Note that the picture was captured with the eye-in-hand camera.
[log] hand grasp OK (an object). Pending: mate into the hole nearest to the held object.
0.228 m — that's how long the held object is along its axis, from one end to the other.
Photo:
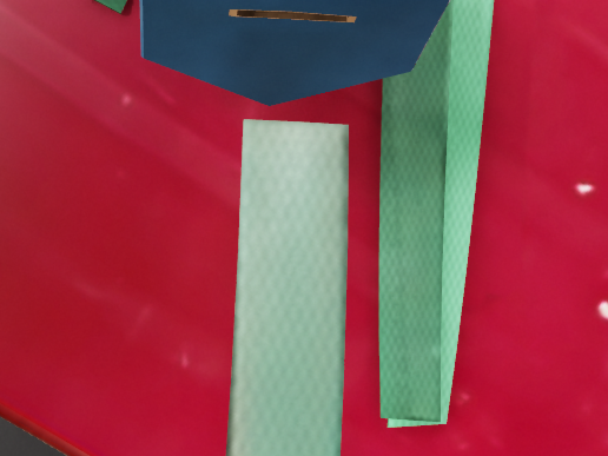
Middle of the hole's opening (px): (293, 15)
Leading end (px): (296, 119)
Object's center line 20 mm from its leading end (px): (287, 249)
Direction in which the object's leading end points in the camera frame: [0.08, -0.98, 0.17]
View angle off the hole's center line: 53.0°
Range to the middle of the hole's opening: 12.9 cm
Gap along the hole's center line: 17 mm
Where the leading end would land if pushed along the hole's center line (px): (292, 22)
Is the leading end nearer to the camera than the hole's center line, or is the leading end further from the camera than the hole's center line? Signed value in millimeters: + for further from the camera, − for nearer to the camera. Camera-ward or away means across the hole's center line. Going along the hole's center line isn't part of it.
2
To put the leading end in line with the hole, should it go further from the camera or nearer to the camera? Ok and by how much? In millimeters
2 mm nearer
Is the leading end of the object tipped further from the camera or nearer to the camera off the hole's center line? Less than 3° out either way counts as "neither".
Nearer
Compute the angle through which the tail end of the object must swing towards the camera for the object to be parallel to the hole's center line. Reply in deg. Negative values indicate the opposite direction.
8.3
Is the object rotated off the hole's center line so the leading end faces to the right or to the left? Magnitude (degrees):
6.3° right
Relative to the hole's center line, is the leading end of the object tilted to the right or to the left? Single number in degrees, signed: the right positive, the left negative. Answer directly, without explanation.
6.3
